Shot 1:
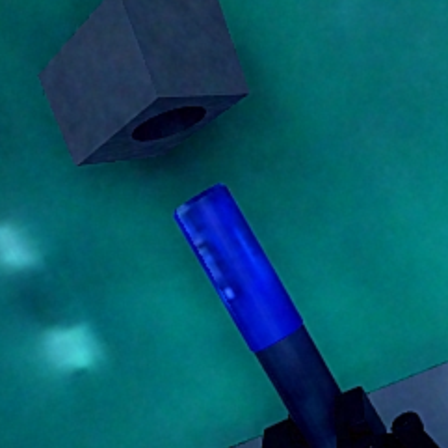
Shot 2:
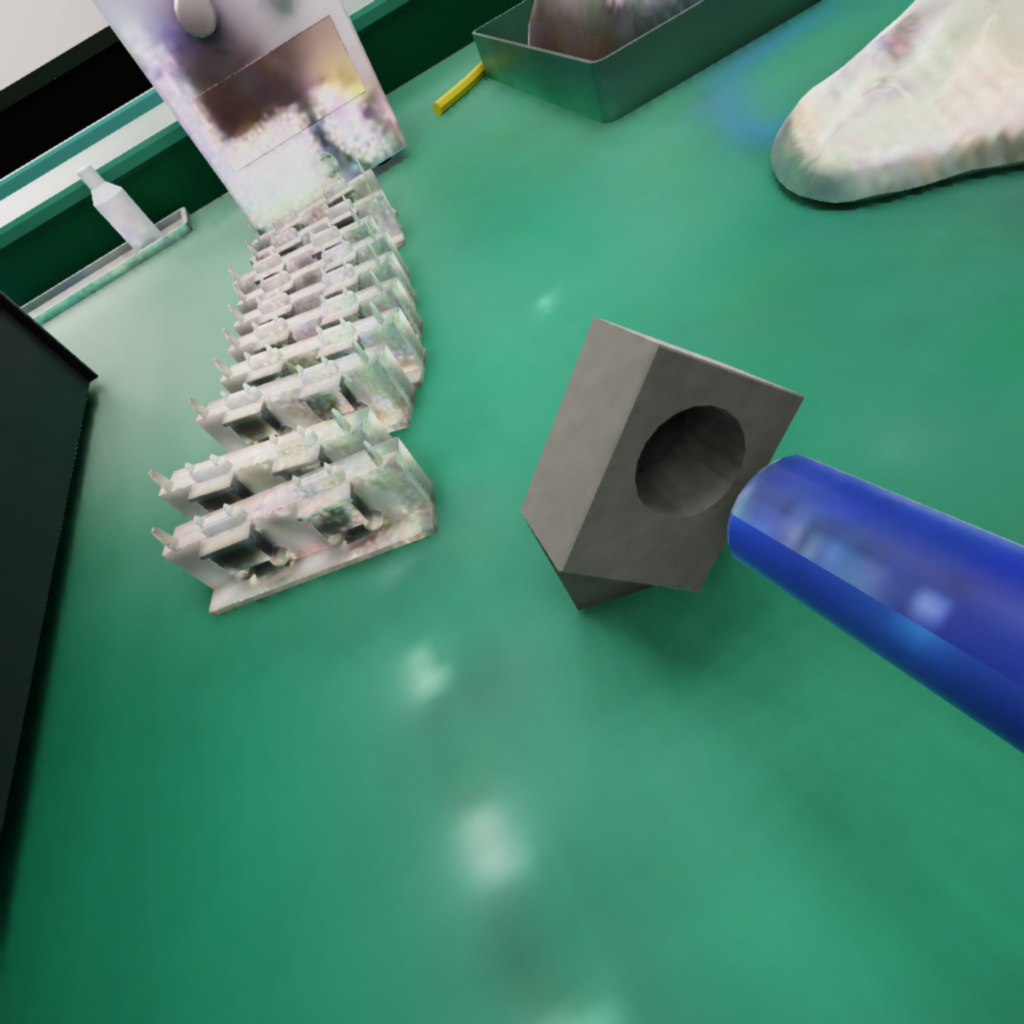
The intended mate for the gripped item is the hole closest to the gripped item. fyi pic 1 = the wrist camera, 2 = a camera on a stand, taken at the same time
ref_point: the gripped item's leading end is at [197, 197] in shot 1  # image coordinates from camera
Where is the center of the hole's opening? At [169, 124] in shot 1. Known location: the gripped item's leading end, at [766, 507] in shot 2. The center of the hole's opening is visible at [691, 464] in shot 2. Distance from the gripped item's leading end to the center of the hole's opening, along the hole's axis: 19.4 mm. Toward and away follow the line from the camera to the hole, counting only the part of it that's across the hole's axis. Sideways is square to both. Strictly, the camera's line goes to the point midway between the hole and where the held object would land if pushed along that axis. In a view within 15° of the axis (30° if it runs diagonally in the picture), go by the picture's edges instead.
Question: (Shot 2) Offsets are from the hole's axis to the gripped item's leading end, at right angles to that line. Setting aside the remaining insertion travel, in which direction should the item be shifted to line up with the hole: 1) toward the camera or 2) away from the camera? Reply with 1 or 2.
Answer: 2
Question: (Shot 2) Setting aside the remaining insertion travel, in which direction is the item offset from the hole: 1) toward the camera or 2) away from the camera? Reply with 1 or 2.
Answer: 1
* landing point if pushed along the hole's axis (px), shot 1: [169, 121]
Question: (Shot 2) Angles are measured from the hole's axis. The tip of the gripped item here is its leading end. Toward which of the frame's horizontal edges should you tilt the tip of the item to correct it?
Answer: Toward the top edge
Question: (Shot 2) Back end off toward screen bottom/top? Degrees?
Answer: Toward screen top, 5.7°
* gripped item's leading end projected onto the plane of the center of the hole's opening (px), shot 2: [690, 454]
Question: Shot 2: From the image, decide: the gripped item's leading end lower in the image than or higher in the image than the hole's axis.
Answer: higher
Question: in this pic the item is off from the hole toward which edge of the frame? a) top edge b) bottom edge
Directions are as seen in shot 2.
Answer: a
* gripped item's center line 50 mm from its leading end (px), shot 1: [290, 359]
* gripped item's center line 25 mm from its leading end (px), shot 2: [961, 612]
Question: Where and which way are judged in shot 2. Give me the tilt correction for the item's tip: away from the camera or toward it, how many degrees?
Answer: Away from the camera, 10.5°
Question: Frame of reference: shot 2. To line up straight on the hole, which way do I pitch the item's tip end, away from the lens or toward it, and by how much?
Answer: Away from the lens, 10.5°
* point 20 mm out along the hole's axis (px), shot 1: [197, 201]
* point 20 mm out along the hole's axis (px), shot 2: [769, 521]
